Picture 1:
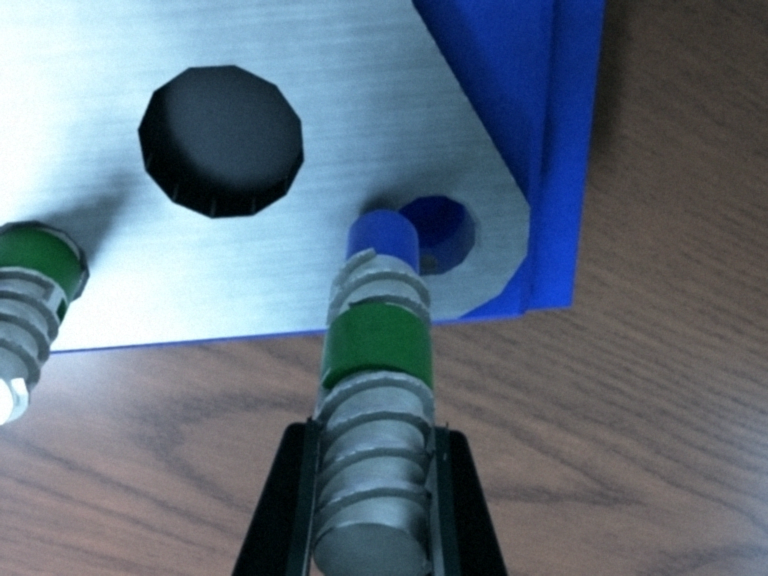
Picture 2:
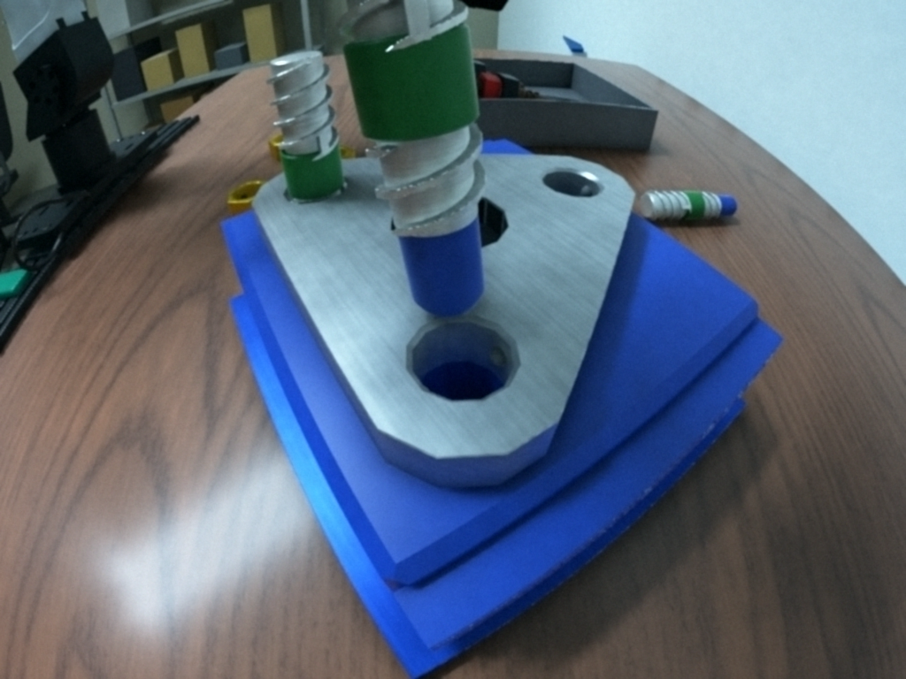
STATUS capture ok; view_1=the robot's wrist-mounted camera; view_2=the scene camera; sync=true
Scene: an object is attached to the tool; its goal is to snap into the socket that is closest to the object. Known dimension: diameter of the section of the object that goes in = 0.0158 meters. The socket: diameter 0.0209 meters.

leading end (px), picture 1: (382, 234)
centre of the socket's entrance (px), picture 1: (431, 239)
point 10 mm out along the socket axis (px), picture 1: (438, 260)
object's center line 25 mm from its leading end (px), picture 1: (380, 300)
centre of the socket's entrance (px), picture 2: (462, 354)
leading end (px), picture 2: (449, 298)
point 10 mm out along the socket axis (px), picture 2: (464, 320)
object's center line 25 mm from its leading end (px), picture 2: (432, 193)
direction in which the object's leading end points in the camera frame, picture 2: [0.12, 0.71, 0.69]
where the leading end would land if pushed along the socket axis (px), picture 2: (449, 312)
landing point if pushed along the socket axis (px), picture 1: (380, 225)
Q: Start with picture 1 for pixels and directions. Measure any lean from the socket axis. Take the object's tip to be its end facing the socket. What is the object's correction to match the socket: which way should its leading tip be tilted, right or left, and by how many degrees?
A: Left, 8 degrees
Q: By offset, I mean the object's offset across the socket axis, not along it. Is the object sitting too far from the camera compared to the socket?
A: No
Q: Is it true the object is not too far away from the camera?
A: Yes
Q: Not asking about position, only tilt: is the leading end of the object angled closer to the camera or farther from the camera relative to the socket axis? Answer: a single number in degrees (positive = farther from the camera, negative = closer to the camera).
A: -3
